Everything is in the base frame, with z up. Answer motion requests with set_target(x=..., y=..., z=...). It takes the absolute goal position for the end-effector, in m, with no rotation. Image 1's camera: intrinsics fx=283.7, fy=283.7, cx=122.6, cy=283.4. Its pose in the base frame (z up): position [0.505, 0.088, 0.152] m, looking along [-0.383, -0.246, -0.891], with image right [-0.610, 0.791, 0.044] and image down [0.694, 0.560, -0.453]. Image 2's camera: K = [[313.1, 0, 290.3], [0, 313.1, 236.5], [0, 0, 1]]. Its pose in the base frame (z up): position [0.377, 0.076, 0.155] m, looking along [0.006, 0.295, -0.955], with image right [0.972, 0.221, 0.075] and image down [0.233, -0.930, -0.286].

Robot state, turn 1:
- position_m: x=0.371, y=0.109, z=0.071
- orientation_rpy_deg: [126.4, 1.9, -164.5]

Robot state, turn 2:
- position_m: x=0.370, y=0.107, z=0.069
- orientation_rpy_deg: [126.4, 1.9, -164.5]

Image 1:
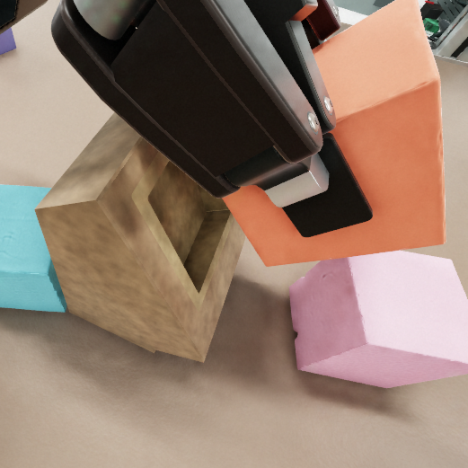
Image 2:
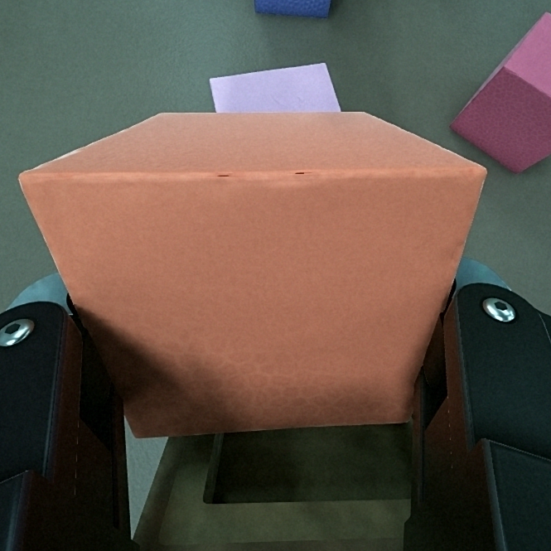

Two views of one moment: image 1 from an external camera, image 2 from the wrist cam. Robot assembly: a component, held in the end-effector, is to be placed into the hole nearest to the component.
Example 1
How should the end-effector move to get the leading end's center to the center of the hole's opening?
set_target(x=0.391, y=0.093, z=0.062)

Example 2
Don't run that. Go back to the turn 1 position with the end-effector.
set_target(x=0.371, y=0.109, z=0.071)

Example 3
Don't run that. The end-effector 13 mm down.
set_target(x=0.370, y=0.107, z=0.056)
